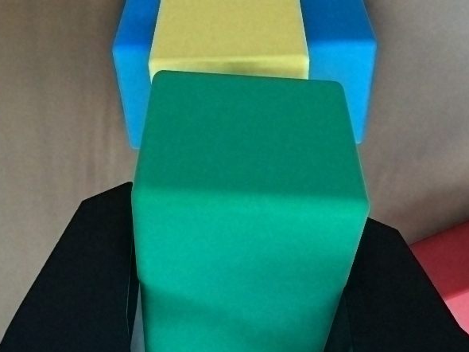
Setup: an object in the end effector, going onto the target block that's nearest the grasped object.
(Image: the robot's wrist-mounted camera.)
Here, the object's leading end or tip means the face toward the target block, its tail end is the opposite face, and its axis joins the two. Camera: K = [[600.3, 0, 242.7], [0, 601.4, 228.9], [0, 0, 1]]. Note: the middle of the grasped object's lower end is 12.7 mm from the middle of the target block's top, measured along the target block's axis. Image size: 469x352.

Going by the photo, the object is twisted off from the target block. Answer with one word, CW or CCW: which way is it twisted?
CW
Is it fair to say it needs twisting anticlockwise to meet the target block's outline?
Yes
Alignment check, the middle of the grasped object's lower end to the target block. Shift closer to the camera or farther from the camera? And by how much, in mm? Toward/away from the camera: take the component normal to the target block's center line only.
farther, 6 mm
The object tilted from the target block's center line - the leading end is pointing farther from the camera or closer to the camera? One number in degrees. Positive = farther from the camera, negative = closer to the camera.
-1
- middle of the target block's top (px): (234, 190)
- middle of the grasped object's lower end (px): (236, 211)
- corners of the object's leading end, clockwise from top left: (153, 64), (344, 77), (292, 310), (161, 304)
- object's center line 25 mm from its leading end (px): (236, 318)
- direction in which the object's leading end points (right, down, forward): [-0.01, -0.72, 0.70]
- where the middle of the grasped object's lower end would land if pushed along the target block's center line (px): (236, 169)
